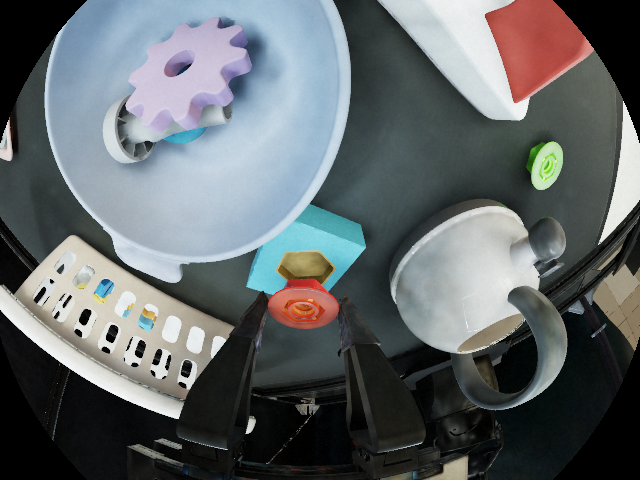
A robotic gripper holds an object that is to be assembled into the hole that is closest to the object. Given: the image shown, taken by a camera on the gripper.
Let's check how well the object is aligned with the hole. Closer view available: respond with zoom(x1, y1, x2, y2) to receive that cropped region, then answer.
zoom(240, 220, 340, 320)
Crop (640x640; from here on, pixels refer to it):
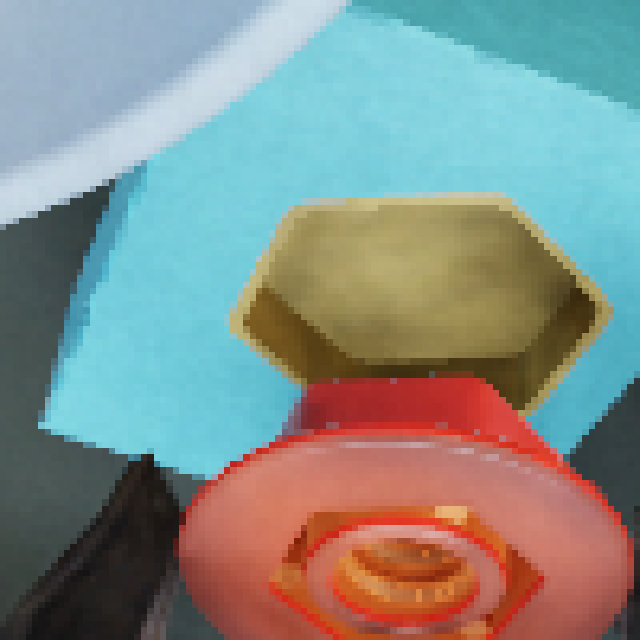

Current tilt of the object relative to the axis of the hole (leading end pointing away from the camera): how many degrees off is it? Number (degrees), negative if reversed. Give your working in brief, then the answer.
If it were straight, the object would be seen about 55° from end-on
It's seen about 50° from end-on
Its back end leans 55 - 50 = 5° toward the camera, so its leading end points away from the camera
Answer: +5
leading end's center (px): (409, 470)
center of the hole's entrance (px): (419, 319)
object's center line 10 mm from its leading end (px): (405, 563)
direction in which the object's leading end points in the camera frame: [-0.01, -0.60, 0.80]
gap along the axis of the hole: 17.4 mm
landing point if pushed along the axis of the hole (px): (415, 319)
